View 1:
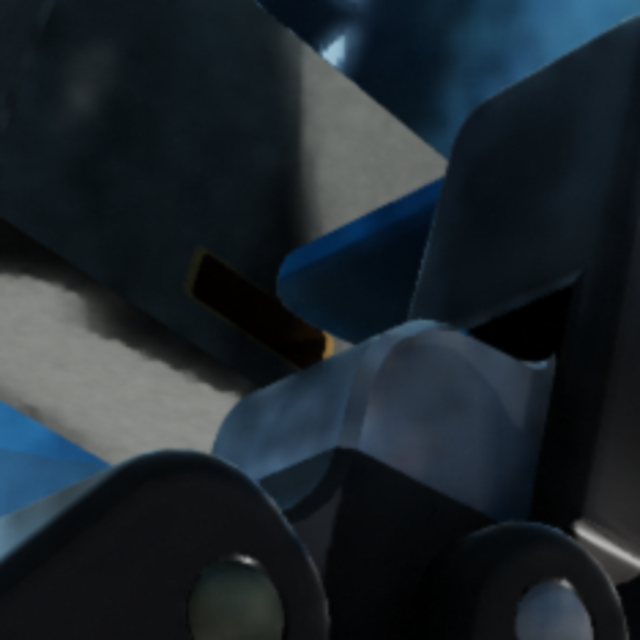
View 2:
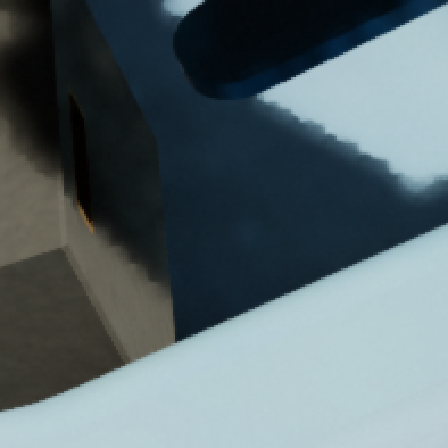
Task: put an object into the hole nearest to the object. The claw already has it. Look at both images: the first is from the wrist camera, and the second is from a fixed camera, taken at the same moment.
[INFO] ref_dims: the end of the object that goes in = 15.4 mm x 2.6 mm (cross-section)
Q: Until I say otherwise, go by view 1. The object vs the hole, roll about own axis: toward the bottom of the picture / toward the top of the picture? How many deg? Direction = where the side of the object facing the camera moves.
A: 1° up
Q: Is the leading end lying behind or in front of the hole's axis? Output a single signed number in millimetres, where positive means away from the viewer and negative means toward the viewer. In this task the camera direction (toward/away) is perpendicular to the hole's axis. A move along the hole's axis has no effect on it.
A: -5.3
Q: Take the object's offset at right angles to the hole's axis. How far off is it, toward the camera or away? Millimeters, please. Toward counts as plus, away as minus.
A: +5.3 mm
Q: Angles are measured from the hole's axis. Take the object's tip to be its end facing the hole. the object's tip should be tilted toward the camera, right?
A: yes
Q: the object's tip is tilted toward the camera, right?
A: no
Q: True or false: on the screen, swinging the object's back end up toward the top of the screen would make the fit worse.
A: True
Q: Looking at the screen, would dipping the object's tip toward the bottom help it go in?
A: No
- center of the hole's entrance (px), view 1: (261,316)
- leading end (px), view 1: (324,318)
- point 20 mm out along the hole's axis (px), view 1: (424,290)
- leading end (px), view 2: (182,69)
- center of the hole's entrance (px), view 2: (80,158)
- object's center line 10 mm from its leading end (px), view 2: (270,27)
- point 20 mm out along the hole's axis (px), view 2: (263,98)
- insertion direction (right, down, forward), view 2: [-0.92, 0.29, 0.26]
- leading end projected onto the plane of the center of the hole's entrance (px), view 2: (65,108)
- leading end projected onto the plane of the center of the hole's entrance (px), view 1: (221,334)
